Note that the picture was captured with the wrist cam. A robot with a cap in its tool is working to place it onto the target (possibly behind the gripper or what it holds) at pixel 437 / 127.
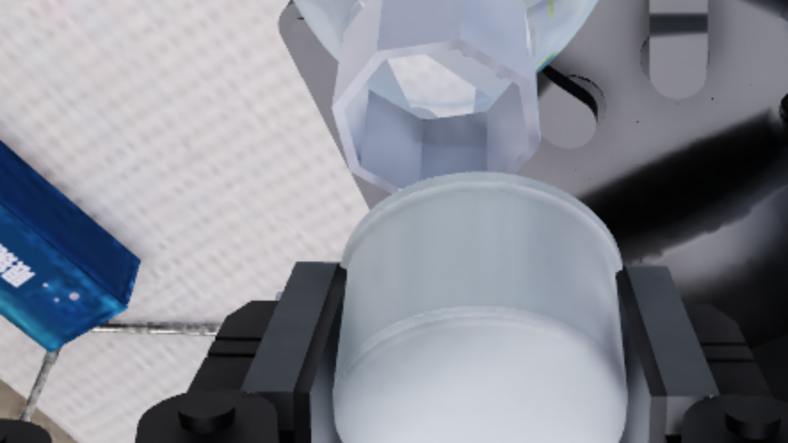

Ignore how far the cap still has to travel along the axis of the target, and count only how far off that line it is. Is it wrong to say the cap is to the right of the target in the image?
No

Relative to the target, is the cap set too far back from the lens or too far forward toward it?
Too far back from the lens, 9.0 mm.
